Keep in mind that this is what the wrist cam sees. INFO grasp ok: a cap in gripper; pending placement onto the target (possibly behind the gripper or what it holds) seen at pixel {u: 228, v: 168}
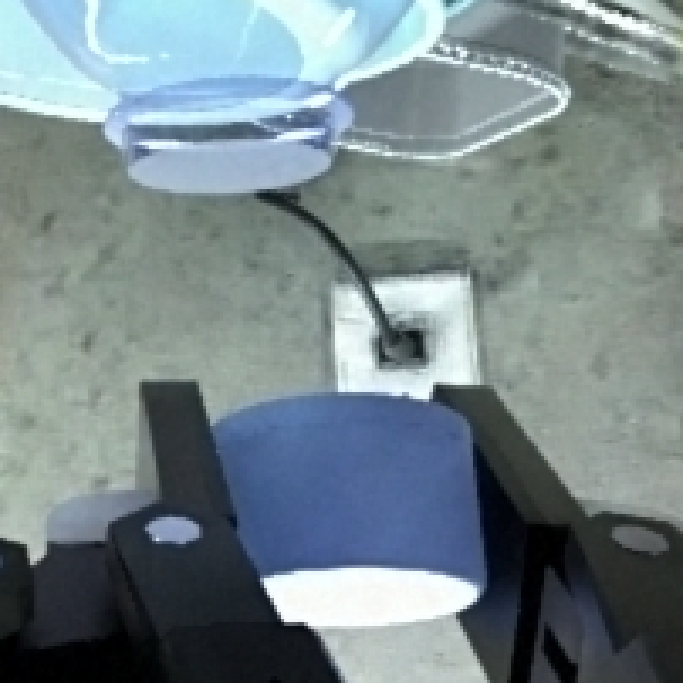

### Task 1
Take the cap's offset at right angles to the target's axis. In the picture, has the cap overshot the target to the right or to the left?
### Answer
It has overshot to the right.
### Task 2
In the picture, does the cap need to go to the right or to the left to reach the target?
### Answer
It needs to go to the left.
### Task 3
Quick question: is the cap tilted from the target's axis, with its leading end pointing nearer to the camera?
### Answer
no
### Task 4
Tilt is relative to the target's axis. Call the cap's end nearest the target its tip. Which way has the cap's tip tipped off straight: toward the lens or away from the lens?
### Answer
Away from the lens, by 14.7°.
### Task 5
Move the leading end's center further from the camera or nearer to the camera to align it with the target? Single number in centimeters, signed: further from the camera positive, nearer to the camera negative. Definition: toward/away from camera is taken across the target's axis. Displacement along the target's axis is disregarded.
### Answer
0.23
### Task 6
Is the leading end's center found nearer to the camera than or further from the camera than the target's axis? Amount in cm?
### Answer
0.23 cm nearer
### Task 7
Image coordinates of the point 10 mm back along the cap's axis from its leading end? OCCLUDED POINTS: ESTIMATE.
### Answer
(340, 522)
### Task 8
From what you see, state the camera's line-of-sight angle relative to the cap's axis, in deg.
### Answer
71.4
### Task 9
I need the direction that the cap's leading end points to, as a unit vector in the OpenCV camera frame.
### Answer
[0.02, -0.89, 0.45]
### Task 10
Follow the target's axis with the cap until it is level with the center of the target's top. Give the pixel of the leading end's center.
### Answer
(316, 158)
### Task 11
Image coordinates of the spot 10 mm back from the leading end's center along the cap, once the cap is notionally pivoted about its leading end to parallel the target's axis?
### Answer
(339, 526)
